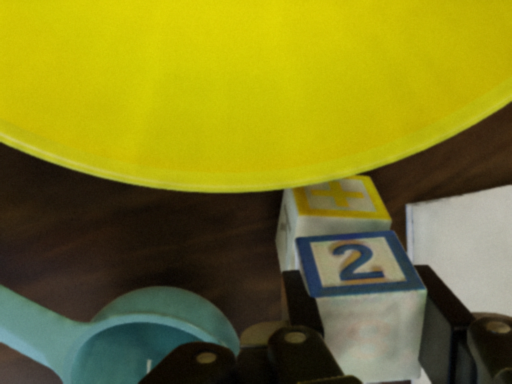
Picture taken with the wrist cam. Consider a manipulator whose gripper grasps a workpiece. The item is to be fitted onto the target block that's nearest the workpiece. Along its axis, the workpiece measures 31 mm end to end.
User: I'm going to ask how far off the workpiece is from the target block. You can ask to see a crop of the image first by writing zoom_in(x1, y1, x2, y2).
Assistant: zoom_in(220, 124, 480, 384)
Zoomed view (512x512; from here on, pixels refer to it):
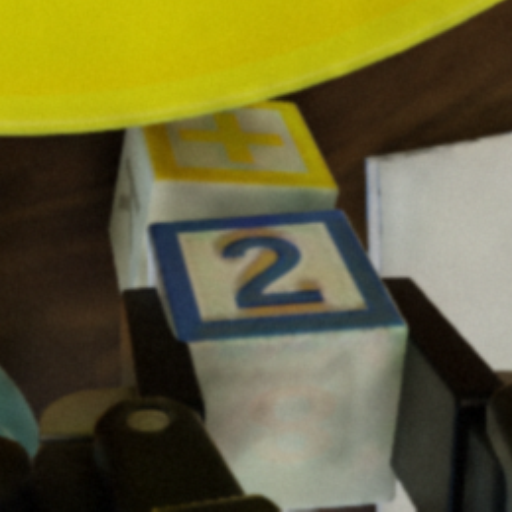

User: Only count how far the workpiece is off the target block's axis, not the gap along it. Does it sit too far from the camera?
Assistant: Yes.

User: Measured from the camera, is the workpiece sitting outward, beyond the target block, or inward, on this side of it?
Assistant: Outward

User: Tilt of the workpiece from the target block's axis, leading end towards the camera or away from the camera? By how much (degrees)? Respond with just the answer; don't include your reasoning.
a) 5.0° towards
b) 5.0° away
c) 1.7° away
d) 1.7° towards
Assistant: b

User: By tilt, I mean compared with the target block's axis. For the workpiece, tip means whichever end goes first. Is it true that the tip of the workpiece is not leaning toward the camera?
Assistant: Yes

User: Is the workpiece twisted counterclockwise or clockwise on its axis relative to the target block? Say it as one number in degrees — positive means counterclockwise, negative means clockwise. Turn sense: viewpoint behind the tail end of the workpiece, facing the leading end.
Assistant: 10.1

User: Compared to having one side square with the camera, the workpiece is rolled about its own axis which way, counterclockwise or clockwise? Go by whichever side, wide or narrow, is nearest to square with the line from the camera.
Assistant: clockwise

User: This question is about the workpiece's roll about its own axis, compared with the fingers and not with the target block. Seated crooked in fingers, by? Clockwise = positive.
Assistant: -2.8°

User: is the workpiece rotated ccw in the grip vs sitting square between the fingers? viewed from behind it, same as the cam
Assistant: yes

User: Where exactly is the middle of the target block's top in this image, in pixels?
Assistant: (230, 261)

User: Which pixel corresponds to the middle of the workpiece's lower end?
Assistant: (244, 296)

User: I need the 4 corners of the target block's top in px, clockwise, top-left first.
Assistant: (152, 178), (342, 188), (300, 337), (125, 330)

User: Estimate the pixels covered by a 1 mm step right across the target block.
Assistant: 6.3

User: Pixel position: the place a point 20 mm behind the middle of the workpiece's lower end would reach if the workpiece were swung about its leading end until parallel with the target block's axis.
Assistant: (274, 387)

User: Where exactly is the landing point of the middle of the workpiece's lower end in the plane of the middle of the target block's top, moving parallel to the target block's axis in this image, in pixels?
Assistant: (236, 271)

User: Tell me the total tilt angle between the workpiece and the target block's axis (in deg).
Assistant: 5.0°
